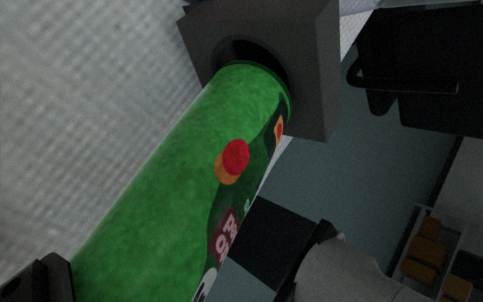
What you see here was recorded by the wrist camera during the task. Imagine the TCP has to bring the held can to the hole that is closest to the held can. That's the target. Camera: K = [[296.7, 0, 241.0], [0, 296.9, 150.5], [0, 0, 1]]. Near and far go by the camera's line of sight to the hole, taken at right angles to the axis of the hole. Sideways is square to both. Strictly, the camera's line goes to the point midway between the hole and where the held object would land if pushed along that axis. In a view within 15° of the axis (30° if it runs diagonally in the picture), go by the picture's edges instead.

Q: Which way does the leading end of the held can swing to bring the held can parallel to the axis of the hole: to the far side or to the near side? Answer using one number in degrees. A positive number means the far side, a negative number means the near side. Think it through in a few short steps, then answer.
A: If it were straight, the held can would be seen about 49° from end-on
It's seen about 42° from end-on
Its rear end leans 49 - 42 = 7° to the near side, so its leading end points to the far side
=> -7

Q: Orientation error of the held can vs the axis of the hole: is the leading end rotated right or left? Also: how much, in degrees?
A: 4 degrees left

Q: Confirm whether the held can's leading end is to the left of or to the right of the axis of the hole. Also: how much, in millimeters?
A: 9.5 mm right

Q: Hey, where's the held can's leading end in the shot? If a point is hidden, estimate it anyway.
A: (251, 99)

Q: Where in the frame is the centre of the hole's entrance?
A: (250, 80)

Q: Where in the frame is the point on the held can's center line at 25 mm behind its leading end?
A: (238, 119)

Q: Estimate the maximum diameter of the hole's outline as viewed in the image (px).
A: 87

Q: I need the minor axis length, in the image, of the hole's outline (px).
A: 61

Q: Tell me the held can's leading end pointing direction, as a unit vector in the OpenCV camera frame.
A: [0.38, -0.68, 0.63]

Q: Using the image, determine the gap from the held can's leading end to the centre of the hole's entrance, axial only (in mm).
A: 12.3

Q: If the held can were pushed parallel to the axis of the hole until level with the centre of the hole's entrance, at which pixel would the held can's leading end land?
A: (258, 90)

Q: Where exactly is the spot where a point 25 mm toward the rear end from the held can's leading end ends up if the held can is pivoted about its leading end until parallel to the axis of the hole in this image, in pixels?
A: (234, 119)

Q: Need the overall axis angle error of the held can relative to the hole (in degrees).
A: 9
